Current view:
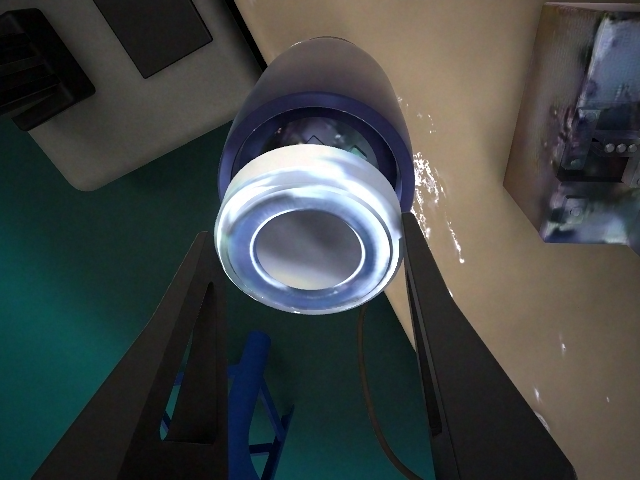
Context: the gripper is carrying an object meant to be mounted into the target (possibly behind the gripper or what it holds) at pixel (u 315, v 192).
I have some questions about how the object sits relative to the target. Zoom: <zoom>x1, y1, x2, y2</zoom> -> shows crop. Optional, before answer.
<zoom>140, 20, 430, 310</zoom>
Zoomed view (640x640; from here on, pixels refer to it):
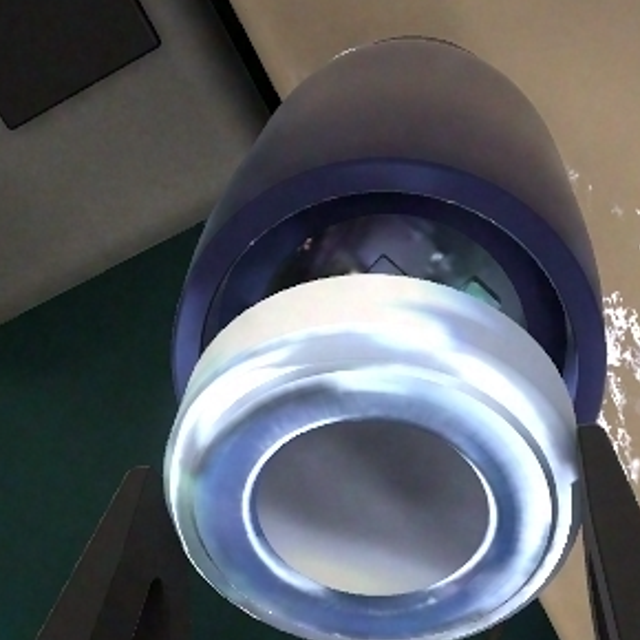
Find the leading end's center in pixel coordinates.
(378, 451)
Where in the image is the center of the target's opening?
(388, 380)
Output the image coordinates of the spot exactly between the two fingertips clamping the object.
(366, 462)
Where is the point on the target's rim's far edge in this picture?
(370, 538)
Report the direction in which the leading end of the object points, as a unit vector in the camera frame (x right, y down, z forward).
[0.04, -0.64, 0.77]
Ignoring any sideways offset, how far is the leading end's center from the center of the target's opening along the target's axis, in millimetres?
18 mm
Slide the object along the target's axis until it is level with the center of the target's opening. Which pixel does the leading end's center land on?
(383, 402)
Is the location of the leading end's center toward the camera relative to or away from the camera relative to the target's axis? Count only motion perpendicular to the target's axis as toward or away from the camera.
away
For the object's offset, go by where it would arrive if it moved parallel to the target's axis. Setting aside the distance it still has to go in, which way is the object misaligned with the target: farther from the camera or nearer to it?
Farther
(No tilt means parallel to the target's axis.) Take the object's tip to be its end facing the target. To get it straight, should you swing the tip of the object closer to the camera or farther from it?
farther
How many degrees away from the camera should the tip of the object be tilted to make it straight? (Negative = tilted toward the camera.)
10°
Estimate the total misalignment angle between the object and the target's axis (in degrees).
10
